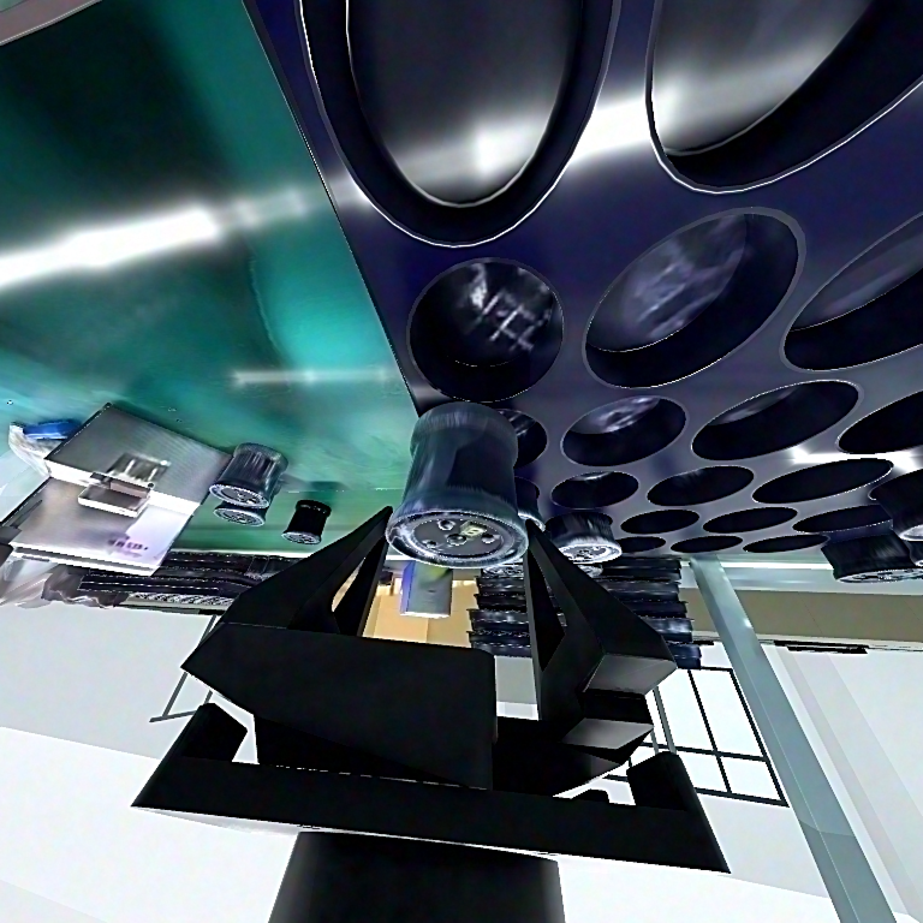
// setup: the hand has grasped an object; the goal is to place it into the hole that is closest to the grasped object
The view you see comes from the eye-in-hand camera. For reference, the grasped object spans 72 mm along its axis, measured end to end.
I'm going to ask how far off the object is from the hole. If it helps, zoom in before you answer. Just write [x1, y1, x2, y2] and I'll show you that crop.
[360, 310, 620, 570]
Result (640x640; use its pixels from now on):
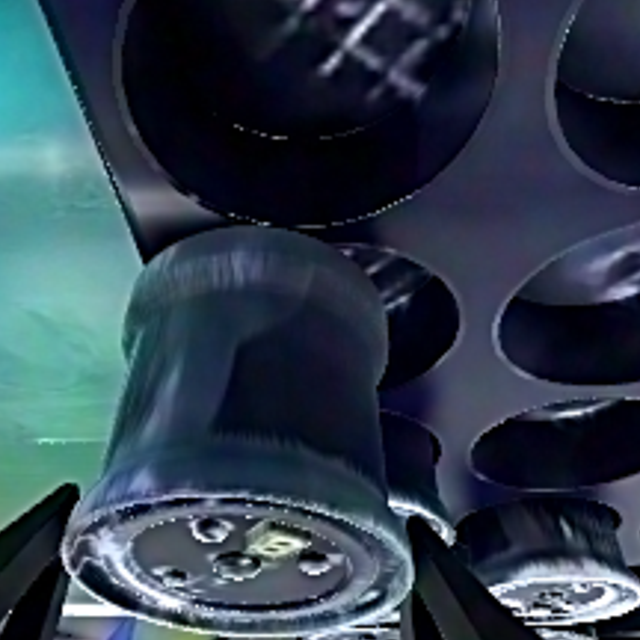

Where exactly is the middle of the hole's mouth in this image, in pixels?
[331, 332]

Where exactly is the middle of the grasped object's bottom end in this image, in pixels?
[255, 327]

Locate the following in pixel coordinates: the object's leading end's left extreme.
[130, 324]

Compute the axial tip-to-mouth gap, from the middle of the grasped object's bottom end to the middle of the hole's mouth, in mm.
8.3 mm

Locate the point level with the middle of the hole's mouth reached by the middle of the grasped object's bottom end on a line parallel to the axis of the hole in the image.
[257, 304]

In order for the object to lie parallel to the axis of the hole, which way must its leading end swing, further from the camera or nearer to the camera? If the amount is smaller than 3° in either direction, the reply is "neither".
Nearer

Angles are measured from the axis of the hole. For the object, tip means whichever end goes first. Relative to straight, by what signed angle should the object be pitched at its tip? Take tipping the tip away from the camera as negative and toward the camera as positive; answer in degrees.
+5°

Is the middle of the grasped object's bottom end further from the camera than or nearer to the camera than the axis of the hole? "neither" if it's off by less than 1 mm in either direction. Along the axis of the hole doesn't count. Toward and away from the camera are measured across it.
Nearer

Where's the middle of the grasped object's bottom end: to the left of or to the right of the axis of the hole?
Left

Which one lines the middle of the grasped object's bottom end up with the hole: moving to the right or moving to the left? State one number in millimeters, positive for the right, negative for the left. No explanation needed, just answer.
+21.5

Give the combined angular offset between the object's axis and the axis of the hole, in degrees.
5°

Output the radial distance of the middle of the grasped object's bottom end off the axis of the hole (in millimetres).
24.8 mm
